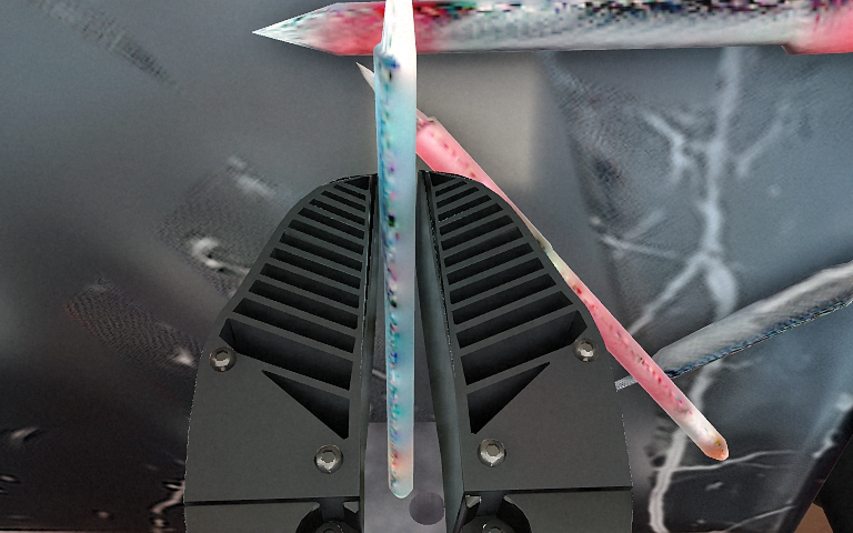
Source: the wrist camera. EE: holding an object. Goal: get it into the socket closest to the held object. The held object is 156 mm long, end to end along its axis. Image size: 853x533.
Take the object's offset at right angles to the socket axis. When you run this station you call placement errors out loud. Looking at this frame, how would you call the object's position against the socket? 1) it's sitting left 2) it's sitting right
1
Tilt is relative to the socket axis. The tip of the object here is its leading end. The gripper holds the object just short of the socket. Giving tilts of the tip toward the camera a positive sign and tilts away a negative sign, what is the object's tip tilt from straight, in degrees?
-3°
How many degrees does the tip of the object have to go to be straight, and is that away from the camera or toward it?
3°, toward the camera
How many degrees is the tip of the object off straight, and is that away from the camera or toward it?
3°, away from the camera
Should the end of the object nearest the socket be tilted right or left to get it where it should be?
right
